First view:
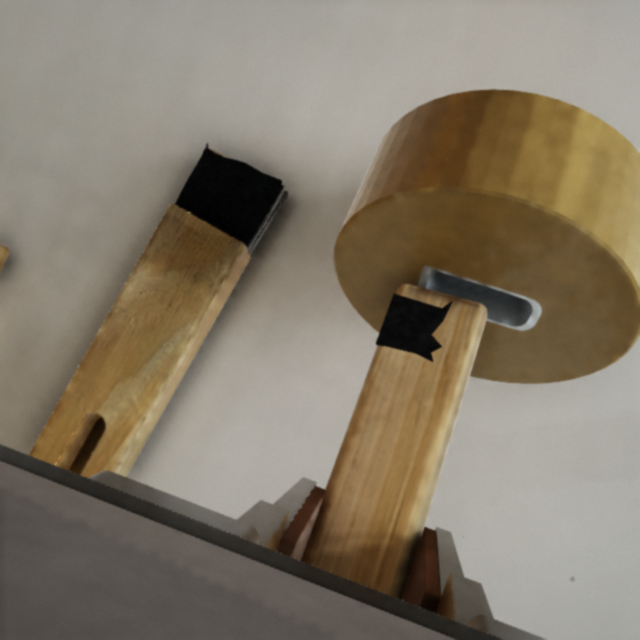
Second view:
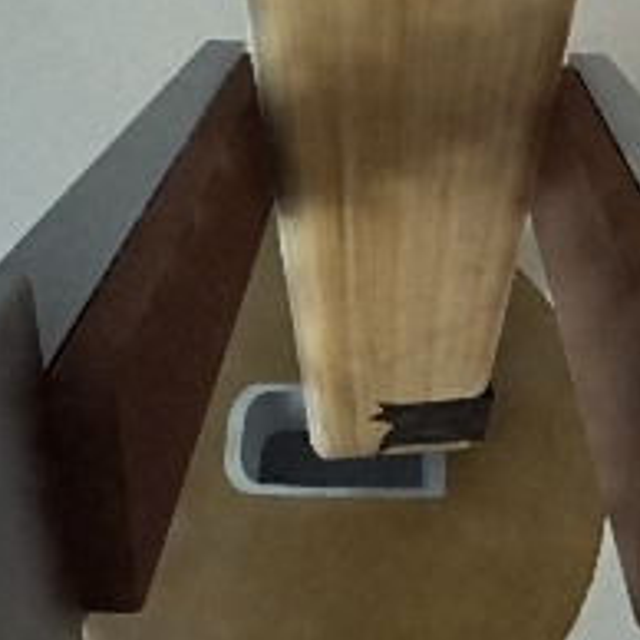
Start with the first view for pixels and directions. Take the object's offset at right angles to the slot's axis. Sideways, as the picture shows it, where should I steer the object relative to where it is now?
Further right
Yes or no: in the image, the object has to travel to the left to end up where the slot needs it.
No
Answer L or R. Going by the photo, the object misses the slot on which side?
L
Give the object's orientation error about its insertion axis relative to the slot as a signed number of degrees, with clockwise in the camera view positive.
-5°
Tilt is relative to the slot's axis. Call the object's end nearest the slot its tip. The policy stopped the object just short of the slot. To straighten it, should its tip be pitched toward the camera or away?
Its tip should be pitched away from the camera.
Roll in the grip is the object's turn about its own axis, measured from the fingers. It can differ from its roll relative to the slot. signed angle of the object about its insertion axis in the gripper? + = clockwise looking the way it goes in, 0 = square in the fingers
-6°
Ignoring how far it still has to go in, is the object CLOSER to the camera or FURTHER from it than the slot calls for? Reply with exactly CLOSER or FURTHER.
FURTHER
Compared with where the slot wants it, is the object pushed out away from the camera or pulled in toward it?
Pushed out
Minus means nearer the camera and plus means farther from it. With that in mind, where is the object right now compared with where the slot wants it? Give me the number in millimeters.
+1.2 mm
